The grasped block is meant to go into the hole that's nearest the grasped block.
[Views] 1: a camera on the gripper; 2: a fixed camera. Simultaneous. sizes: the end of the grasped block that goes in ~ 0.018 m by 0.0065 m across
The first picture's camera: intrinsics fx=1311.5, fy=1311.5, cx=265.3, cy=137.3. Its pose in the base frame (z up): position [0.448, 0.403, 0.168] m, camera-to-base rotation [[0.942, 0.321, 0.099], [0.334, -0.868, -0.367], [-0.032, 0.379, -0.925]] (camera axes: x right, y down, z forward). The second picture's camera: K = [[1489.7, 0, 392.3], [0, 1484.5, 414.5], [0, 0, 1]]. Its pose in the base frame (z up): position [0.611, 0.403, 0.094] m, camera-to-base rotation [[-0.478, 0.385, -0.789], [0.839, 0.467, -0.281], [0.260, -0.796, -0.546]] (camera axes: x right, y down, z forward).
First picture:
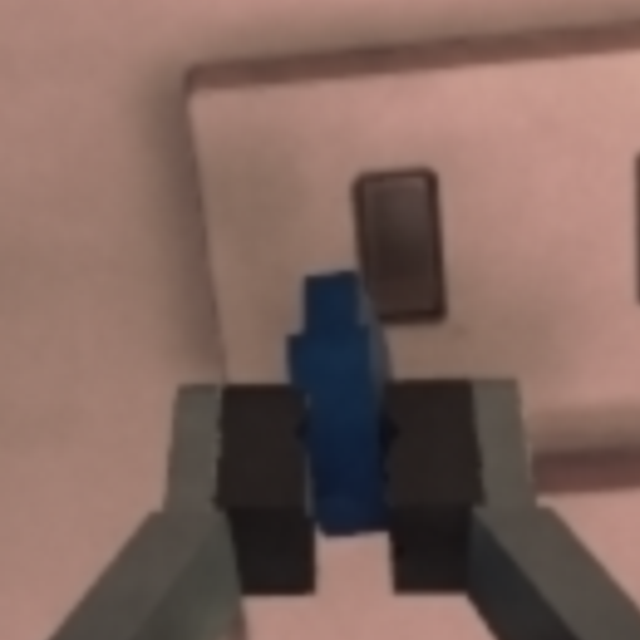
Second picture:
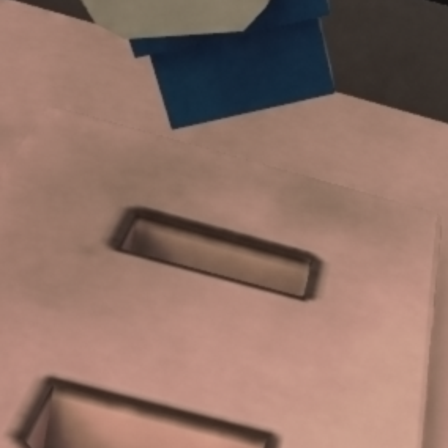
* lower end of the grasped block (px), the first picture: (348, 314)
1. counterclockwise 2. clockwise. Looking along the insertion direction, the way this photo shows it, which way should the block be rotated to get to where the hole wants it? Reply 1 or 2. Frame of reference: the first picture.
2
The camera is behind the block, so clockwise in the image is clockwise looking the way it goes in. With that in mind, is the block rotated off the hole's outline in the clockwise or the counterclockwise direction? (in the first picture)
It's rotated off in the counterclockwise direction.
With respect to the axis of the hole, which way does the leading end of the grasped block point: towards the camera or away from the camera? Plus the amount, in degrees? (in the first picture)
27° towards
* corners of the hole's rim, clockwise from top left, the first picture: (361, 182), (429, 176), (438, 314), (374, 319)
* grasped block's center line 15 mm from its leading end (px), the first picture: (351, 426)
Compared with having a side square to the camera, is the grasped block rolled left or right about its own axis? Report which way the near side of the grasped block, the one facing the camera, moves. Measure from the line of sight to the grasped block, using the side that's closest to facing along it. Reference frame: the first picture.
left
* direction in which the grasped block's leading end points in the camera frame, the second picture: [0.19, 0.85, 0.50]
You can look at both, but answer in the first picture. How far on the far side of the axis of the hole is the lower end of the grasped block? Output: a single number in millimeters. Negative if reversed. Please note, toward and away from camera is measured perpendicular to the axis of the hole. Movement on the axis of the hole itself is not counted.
0
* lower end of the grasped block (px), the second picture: (253, 102)
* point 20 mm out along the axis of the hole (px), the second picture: (257, 84)
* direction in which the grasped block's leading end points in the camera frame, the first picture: [0.02, -0.75, 0.66]
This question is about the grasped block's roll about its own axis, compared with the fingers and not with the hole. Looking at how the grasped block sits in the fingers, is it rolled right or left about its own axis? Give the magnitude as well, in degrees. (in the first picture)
12° left
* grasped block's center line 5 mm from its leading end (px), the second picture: (242, 57)
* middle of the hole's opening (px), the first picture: (401, 249)
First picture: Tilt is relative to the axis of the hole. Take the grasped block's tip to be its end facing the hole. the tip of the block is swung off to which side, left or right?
right
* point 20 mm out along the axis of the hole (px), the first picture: (412, 328)
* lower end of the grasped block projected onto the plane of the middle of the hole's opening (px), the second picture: (226, 222)
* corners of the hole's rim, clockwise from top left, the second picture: (136, 211), (313, 259), (304, 296), (119, 246)
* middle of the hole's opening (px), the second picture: (218, 253)
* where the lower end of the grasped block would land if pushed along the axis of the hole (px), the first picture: (345, 256)
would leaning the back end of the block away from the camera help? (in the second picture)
no
